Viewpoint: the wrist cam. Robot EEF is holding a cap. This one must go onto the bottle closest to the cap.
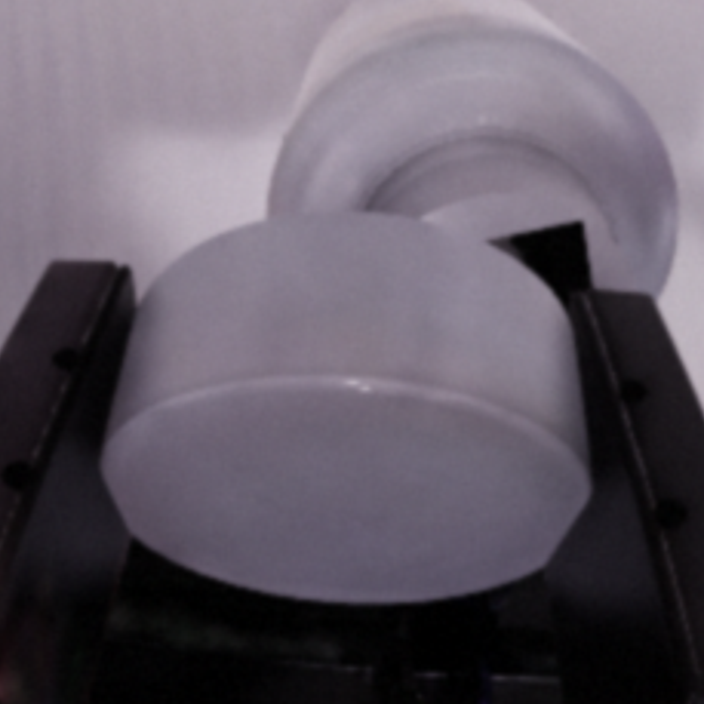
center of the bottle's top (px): [500, 329]
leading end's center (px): [352, 374]
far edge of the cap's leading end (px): [382, 478]
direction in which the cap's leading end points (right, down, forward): [0.09, -0.83, 0.55]
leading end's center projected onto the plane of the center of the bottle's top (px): [356, 295]
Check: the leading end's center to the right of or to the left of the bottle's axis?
left
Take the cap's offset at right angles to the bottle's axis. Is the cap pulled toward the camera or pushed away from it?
pulled
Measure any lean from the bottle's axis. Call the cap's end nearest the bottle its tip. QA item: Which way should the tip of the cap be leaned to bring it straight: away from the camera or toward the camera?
The tip should be leaned 20° away from the camera.
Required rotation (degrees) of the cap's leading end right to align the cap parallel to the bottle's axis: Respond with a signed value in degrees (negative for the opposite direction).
-4
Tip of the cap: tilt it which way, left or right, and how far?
4° to the left
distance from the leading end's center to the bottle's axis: 16 mm
